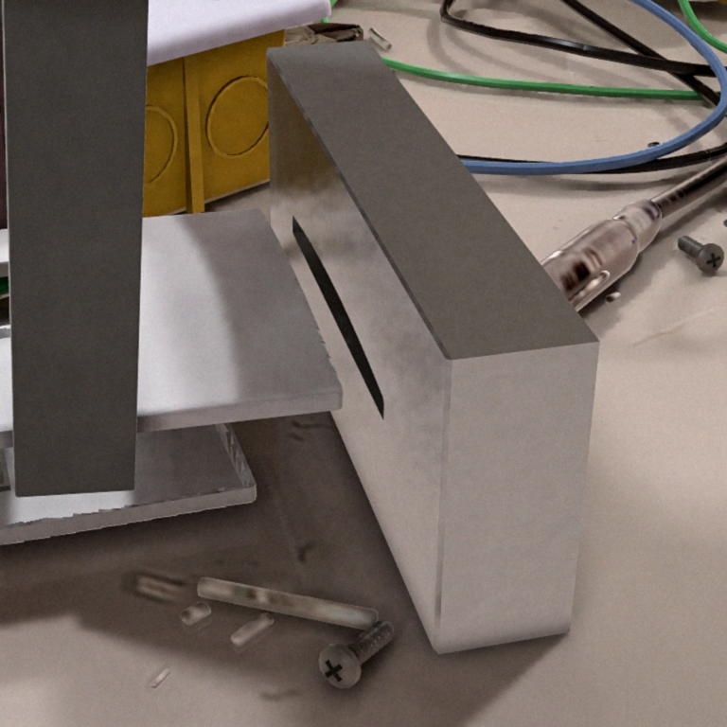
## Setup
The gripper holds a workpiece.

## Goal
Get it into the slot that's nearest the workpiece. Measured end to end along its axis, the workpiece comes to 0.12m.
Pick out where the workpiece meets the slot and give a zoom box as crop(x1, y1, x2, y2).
crop(20, 100, 420, 500)
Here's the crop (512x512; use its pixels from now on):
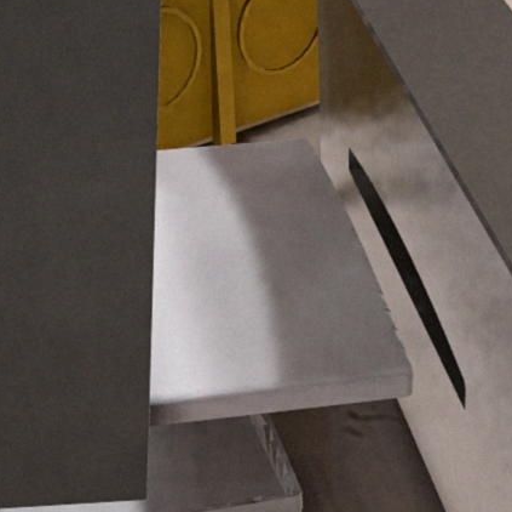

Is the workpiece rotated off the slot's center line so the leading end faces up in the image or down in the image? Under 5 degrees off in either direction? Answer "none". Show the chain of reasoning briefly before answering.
Leading end at (356, 245)
30 mm back along its center line: (167, 263)
If it were straight, that would be at (168, 266)
The difference has a component of 3.2 px up in the image
At about 6.45 px/mm, that's 3.2 / 6.45 = 0.5 mm
Its back end leans asin(0.5 / 30) = 1° that way, so its leading end points down in the image
Answer: none

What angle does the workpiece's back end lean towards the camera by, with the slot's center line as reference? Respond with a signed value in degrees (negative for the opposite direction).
0

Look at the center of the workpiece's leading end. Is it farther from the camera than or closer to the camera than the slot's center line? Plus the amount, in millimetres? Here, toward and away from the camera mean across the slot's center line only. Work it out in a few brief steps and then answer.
Leading end at (356, 245), slot at (400, 256)
Gap along the axis ≈ 7.6 mm
Pushed straight in, it lands at (402, 240)
Its miss has a component of 4.1 px closer to the camera
Scale that way ≈ 1.26 px/mm
Offset = 4.1 / 1.26 = 3.3 mm
Answer: 3.3 mm closer
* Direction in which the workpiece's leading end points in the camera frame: [0.97, -0.10, 0.22]
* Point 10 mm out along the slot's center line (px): (340, 263)
